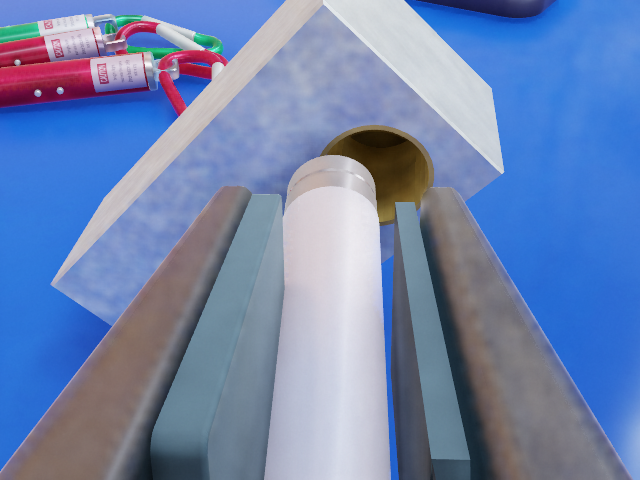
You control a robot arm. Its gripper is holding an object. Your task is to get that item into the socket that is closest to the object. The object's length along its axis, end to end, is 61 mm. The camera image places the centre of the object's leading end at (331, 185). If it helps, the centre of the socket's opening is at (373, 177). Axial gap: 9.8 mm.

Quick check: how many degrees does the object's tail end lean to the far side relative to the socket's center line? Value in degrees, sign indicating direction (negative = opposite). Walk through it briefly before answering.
Leading end at (331, 185)
30 mm back along its center line: (319, 349)
If it were straight, that would be at (302, 337)
The difference has a component of 9.6 px to the far side
At about 6.74 px/mm, that's 9.6 / 6.74 = 1.4 mm
Its tail end leans asin(1.4 / 30) = 3° that way, so its leading end points to the near side
=> 3

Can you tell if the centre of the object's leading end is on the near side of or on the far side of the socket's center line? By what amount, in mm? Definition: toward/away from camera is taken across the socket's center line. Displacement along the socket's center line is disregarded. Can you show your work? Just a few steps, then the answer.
Leading end at (331, 185), socket at (373, 177)
Gap along the axis ≈ 9.8 mm
Pushed straight in, it lands at (338, 150)
Its miss has a component of 22.1 px to the near side
Scale that way ≈ 5.79 px/mm
Offset = 22.1 / 5.79 = 3.8 mm
=> 3.8 mm to the near side

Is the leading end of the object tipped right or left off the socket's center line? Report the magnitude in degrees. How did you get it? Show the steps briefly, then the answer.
Leading end at (331, 185)
30 mm back along its center line: (319, 349)
If it were straight, that would be at (302, 337)
The difference has a component of 18.5 px right
At about 9.41 px/mm, that's 18.5 / 9.41 = 2.0 mm
Its tail end leans asin(2.0 / 30) = 4° that way, so its leading end points left
=> 4° left

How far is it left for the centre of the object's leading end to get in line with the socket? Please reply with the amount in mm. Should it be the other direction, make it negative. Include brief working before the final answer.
Leading end at (331, 185), socket at (373, 177)
Gap along the axis ≈ 9.8 mm
Pushed straight in, it lands at (338, 150)
Its miss has a component of 39.0 px left
Scale that way ≈ 6.72 px/mm
Offset = 39.0 / 6.72 = 5.8 mm
=> -5.8
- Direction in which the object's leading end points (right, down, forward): [0.05, -0.64, 0.77]
